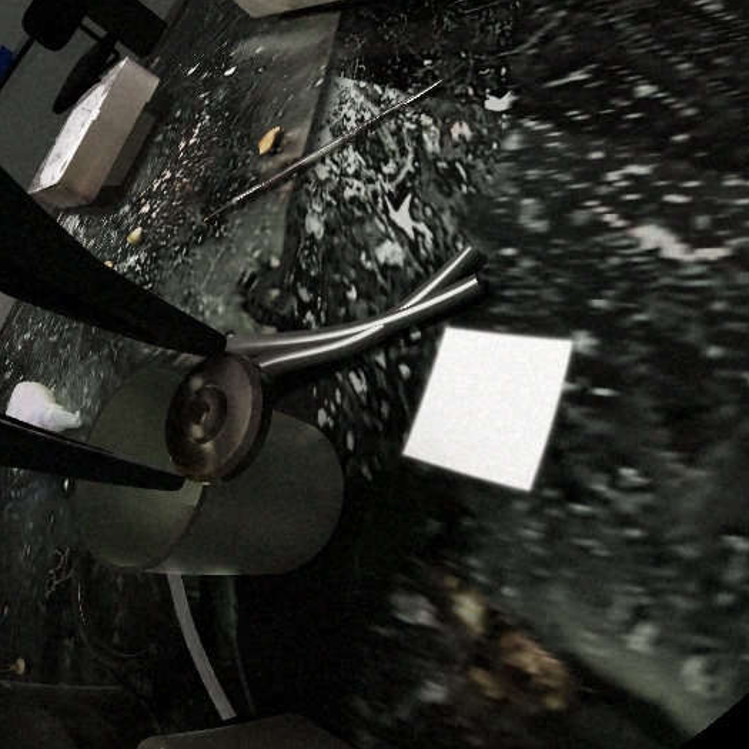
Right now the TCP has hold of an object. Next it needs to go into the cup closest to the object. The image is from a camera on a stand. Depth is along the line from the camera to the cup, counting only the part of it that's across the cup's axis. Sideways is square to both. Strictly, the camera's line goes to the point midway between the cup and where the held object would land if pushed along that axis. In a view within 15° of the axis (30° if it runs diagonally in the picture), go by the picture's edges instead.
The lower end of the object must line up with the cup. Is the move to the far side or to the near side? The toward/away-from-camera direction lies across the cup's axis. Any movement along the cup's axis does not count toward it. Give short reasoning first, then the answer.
Leading end at [223, 420], cup at [134, 465]
Gap along the axis ≈ 0.5 mm
Pushed straight in, it lands at [225, 420]
Its miss has a component of 74.2 px to the near side
Scale that way ≈ 2.53 px/mm
Offset = 74.2 / 2.53 = 29.3 mm
So: far side
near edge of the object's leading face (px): [273, 427]
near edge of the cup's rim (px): [201, 490]
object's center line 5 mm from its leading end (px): [206, 414]
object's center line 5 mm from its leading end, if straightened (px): [207, 414]
